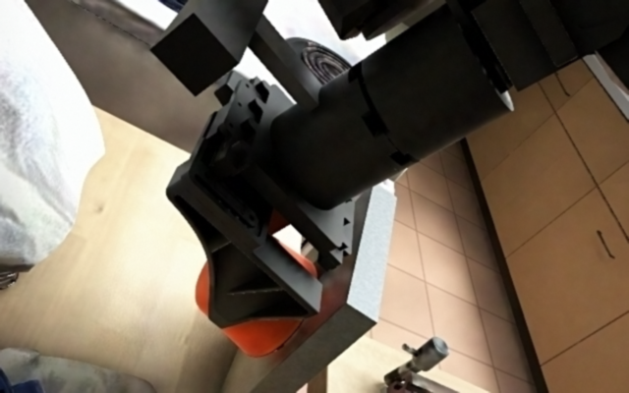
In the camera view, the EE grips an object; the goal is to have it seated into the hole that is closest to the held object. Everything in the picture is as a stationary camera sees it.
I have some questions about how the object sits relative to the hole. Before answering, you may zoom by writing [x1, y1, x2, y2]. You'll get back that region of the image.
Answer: [150, 173, 370, 393]
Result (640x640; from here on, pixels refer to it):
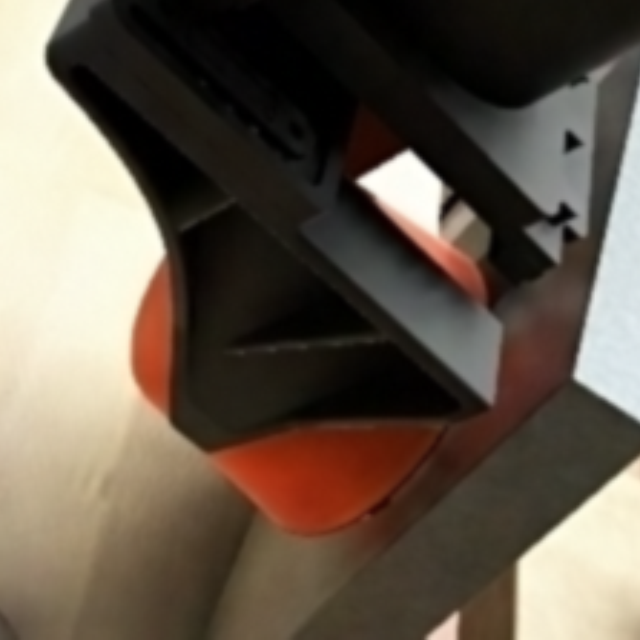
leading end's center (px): (372, 387)
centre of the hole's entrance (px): (441, 368)
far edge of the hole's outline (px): (409, 350)
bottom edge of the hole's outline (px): (350, 515)
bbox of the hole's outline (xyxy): [347, 227, 539, 518]
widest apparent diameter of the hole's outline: 338 px
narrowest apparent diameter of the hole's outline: 82 px
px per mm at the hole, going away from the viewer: 1.0
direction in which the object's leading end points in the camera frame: [0.69, 0.58, 0.43]
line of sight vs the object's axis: 61°
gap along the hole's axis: 11 mm
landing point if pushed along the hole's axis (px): (414, 413)
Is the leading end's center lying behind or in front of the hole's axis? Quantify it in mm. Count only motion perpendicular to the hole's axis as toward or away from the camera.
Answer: Unclear from this view: somewhere between 10 mm in front and 2 mm behind. A closer look or another angle would help.
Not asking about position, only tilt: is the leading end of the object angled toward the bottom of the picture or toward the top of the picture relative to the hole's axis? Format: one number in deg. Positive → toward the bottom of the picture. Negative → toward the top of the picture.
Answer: 2
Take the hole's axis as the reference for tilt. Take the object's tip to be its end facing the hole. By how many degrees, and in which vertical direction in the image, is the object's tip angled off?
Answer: 2° down
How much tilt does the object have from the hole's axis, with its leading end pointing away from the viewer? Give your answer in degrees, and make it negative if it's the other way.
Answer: 17
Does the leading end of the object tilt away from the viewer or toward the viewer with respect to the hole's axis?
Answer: away
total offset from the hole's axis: 12 mm
